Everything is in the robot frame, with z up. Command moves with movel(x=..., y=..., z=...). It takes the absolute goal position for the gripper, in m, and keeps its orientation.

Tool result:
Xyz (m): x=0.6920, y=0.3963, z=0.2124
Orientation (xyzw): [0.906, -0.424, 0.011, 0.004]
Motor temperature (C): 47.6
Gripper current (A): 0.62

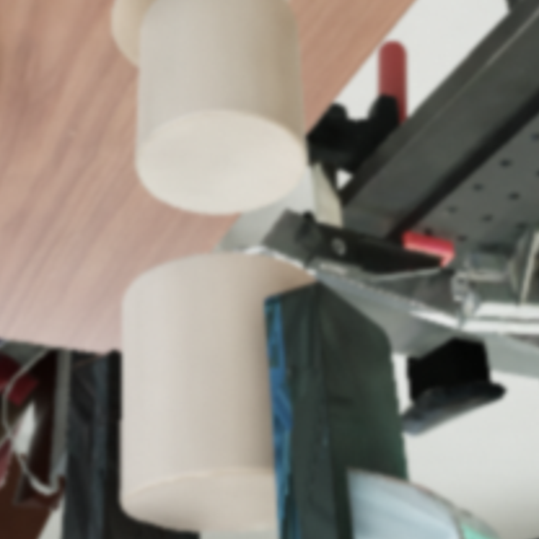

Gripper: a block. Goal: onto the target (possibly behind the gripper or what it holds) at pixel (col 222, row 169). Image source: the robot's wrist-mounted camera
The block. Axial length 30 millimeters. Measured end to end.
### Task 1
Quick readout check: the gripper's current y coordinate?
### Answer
0.3963 m
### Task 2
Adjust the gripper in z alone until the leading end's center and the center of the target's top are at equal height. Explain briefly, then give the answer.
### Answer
Now at x=0.6920, y=0.3963, z=0.2124
Move by x=0.0000, y=0.0000, z=-0.0280
x: 0.6920 + 0.0000 = 0.6920
y: 0.3963 + 0.0000 = 0.3963
z: 0.2124 - 0.0280 = 0.1844
Answer: movel(x=0.6920, y=0.3963, z=0.1844)
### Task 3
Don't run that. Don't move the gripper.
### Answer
movel(x=0.6920, y=0.3963, z=0.2124)
